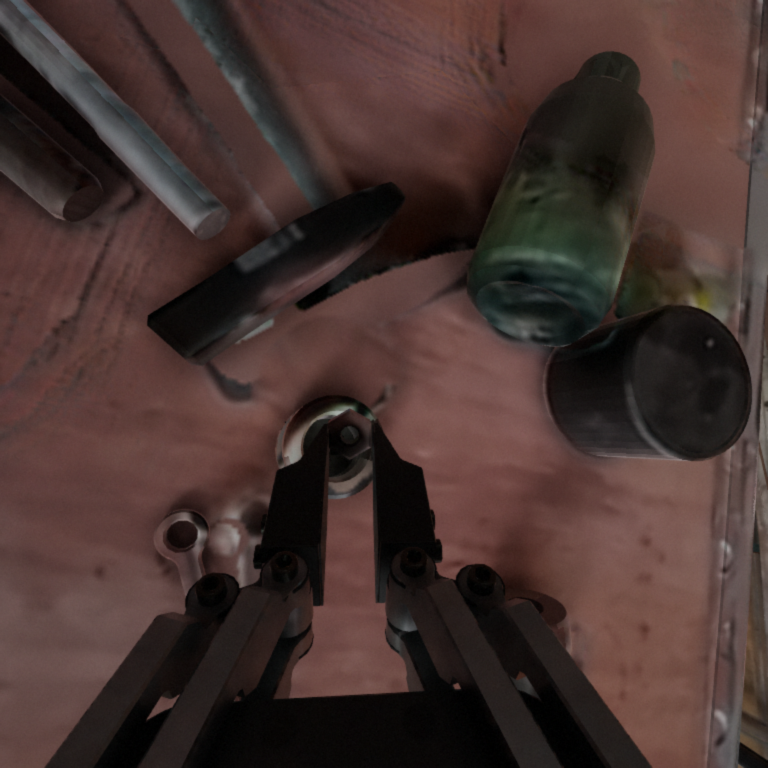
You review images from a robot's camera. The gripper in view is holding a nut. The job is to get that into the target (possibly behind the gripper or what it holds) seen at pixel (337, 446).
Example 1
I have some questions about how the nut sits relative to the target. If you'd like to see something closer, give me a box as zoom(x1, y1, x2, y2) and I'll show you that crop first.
zoom(280, 340, 470, 530)
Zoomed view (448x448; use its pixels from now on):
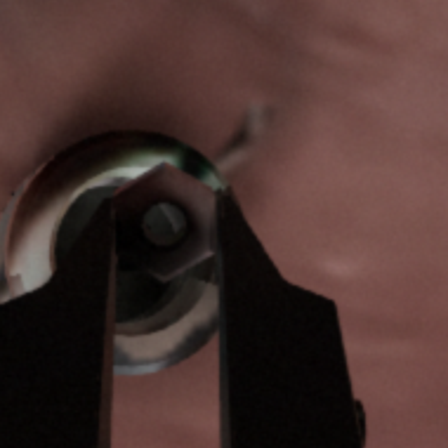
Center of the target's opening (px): (134, 250)
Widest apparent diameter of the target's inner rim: 166 px
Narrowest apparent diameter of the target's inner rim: 160 px
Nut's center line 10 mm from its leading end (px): (164, 225)
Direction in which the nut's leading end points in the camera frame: [-0.07, -0.03, 1.00]
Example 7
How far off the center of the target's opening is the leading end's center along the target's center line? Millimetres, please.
Hard to tell from nearly end-on: probably 0 to 15 mm. A look from the side would help.
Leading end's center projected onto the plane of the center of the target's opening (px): (149, 216)
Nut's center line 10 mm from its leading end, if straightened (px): (180, 213)
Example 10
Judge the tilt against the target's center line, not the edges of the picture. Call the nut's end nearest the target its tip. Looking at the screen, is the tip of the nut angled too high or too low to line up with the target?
Too high
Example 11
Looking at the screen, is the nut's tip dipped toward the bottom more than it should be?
No
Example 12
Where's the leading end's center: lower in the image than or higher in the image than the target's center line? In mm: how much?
5 mm higher
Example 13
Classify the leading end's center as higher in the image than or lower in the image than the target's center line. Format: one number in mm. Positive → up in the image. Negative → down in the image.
5
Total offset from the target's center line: 6 mm
